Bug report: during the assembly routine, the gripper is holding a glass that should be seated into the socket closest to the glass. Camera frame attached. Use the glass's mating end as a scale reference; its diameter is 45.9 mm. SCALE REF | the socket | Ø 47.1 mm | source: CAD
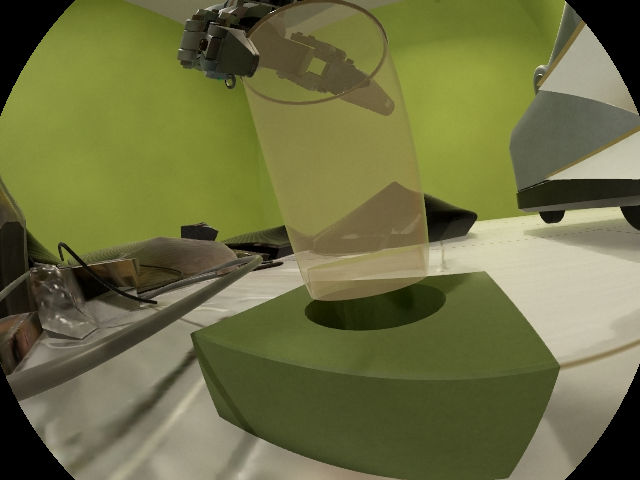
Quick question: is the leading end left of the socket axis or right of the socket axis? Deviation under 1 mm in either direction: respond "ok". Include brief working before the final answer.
Leading end at [369, 283], socket at [374, 300]
Gap along the axis ≈ 6.2 mm
Pushed straight in, it lands at [370, 301]
Its miss has a component of 3.9 px left
Scale that way ≈ 2.98 px/mm
Offset = 3.9 / 2.98 = 1.3 mm
Answer: Left
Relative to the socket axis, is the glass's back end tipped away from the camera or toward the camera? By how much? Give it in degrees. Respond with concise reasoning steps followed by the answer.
Leading end at [369, 283]
50 mm back along its center line: [337, 142]
If it were straight, that would be at [349, 136]
The difference has a component of 3.6 px away from the camera
At about 1.06 px/mm, that's 3.6 / 1.06 = 3.4 mm
Its back end leans asin(3.4 / 50) = 4° that way, so its leading end points toward the camera
Answer: Away, 4°
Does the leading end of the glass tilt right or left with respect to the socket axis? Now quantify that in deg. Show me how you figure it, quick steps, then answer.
Leading end at [369, 283]
50 mm back along its center line: [337, 142]
If it were straight, that would be at [349, 136]
The difference has a component of 12.8 px left
At about 2.87 px/mm, that's 12.8 / 2.87 = 4.5 mm
Its back end leans asin(4.5 / 50) = 5° that way, so its leading end points right
Answer: Right, 5°
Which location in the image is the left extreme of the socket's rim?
[306, 306]
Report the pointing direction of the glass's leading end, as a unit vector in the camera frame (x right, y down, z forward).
[0.20, 0.98, -0.06]
